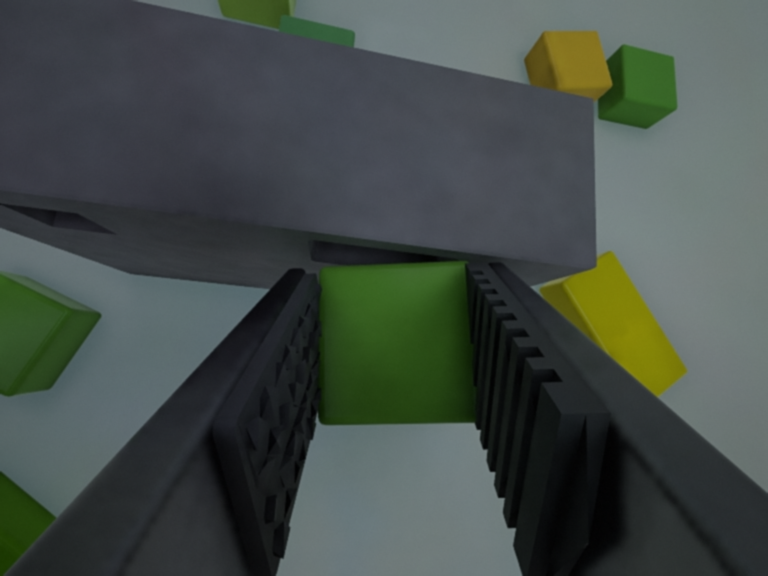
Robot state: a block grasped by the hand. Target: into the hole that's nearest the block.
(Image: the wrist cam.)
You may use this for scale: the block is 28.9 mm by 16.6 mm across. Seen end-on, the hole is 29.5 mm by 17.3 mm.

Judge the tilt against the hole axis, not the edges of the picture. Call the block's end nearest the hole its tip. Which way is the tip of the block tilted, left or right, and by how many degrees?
Left, 6 degrees
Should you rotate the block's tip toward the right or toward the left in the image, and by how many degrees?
Toward the right, 6°
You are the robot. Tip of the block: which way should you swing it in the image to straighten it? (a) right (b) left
a
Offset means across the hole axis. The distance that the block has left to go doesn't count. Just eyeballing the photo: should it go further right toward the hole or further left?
It should go further left.
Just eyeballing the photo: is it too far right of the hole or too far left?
It's too far right.
